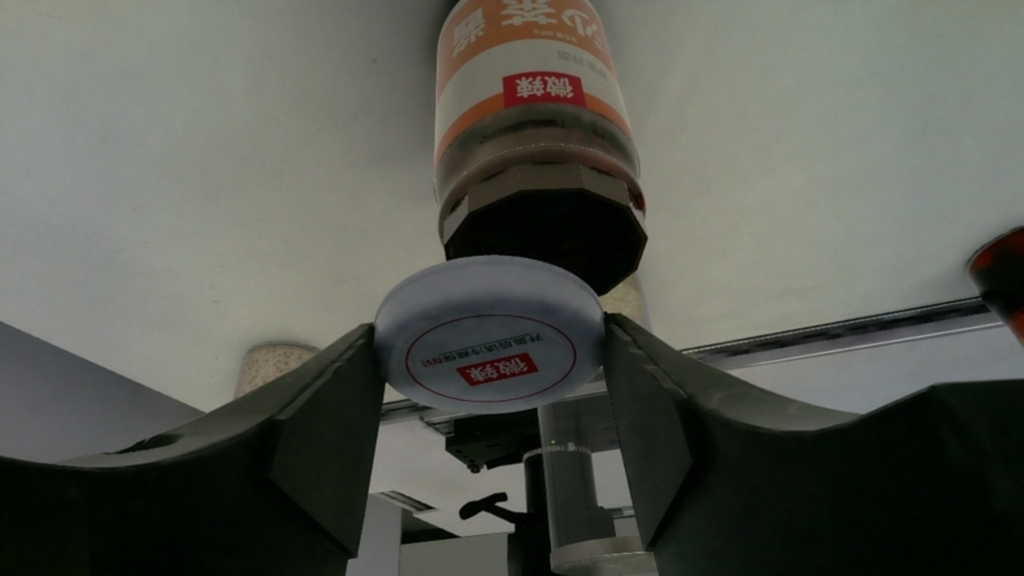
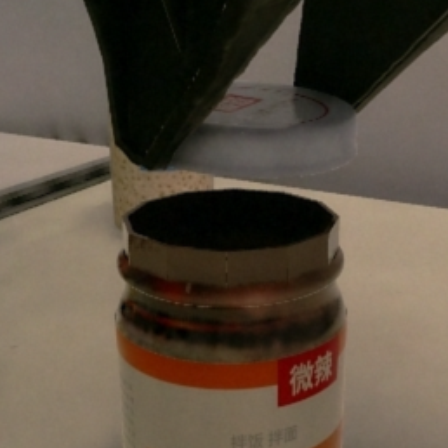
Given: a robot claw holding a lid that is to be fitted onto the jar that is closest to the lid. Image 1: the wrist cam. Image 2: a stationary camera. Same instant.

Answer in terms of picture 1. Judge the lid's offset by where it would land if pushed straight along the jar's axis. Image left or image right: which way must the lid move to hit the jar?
Image right
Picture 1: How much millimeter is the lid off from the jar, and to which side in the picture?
16.5 mm to the left
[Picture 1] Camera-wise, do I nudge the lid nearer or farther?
nearer
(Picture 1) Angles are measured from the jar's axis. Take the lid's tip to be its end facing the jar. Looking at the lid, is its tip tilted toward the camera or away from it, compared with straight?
away
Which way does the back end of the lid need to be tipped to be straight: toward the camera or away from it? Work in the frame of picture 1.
The back end needs to be tipped away from the camera.
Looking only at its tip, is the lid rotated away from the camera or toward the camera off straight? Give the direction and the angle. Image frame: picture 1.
Away from the camera, 4°
